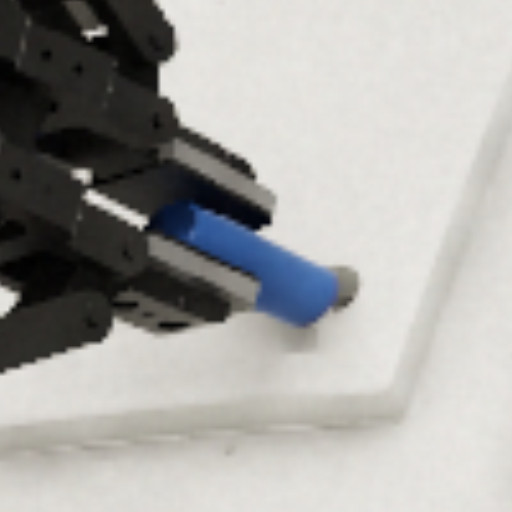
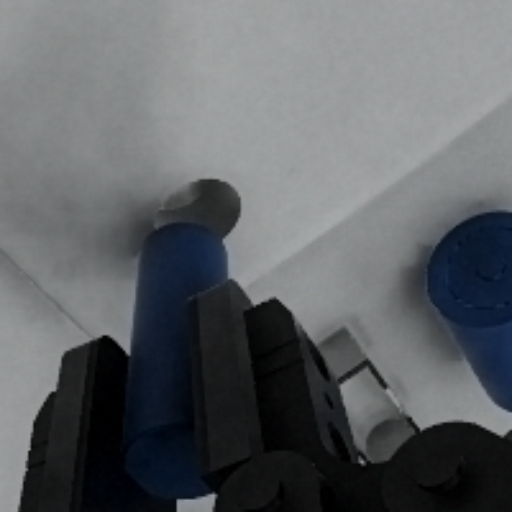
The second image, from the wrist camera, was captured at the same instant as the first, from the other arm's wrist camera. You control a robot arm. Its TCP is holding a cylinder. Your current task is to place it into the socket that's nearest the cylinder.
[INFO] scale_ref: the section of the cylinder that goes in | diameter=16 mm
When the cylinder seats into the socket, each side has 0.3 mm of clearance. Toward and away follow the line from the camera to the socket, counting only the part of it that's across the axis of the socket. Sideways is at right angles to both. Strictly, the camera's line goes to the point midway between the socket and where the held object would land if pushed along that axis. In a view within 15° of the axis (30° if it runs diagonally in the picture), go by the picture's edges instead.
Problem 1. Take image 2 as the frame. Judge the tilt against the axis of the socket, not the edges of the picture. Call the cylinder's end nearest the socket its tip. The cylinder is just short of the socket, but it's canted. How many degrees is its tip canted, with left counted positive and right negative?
-16°
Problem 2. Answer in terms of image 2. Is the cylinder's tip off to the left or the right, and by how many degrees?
The right, 16°
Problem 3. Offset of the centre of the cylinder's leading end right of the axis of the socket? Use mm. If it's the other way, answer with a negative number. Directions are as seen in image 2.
-6.1
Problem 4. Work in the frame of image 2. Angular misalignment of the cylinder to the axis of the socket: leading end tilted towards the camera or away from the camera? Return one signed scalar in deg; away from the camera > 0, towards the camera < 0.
14
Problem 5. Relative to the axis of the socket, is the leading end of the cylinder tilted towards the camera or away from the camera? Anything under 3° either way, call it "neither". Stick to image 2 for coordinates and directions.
Away
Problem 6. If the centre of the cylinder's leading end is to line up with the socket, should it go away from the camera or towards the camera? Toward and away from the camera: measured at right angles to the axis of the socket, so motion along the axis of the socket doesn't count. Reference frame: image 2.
Towards
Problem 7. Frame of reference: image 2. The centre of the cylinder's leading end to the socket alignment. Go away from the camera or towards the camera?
Towards
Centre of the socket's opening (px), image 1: x=323, y=292
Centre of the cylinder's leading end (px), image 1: x=310, y=298
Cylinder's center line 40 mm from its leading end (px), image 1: x=196, y=244
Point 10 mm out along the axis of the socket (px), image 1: x=310, y=268
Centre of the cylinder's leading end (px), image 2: x=183, y=257
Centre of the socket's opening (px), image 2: x=198, y=217
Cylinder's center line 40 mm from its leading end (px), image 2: x=182, y=414
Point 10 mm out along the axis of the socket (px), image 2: x=218, y=250
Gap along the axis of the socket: 5.9 mm
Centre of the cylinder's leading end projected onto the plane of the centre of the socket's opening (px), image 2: x=172, y=237
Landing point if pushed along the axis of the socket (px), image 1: x=319, y=311
